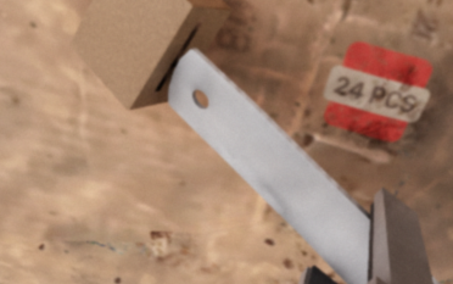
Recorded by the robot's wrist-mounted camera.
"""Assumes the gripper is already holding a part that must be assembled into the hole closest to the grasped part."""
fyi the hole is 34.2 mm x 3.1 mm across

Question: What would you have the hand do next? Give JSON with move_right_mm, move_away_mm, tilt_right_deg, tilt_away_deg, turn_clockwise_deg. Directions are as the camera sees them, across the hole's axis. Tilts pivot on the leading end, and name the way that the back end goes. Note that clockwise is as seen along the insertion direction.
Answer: {"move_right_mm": 3.9, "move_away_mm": -0.1, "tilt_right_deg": -1, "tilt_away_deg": -5, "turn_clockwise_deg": 20}

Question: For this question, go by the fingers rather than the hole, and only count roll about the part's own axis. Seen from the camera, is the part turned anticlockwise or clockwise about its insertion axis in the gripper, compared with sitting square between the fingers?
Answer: Anticlockwise

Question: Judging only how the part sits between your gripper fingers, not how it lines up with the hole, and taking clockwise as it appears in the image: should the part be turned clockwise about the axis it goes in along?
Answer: Yes
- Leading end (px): (175, 70)
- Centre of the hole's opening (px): (177, 58)
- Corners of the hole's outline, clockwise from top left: (197, 22), (202, 23), (159, 90), (154, 91)
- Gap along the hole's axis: 3.2 mm
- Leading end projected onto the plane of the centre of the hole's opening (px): (170, 65)
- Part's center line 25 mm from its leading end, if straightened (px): (219, 115)
